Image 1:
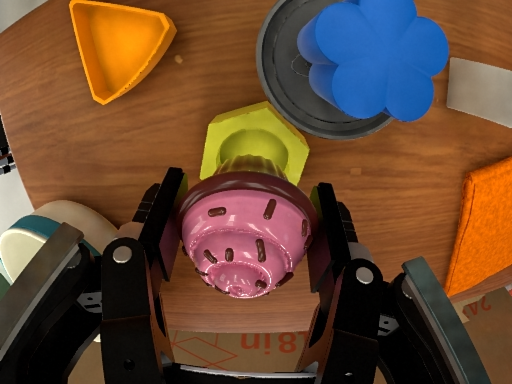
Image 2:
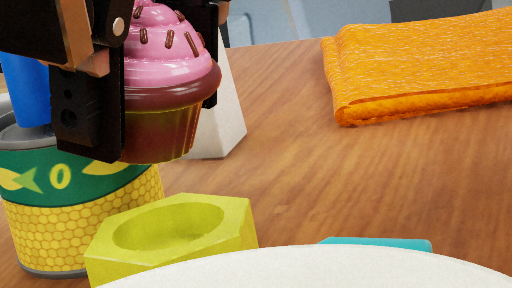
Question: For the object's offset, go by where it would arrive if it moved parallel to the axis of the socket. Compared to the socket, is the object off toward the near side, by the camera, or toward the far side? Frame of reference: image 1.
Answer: Toward the near side, 2.2 mm.

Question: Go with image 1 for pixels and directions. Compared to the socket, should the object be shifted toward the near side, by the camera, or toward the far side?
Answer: Toward the far side, 2.2 mm.

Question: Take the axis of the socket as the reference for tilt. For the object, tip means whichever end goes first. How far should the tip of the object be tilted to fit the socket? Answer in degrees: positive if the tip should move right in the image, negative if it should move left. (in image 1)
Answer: +1.9°

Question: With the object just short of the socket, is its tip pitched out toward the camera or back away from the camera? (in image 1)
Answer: Out toward the camera

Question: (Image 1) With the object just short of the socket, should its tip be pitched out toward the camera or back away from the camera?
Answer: Back away from the camera

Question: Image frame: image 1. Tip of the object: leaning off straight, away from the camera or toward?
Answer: Toward
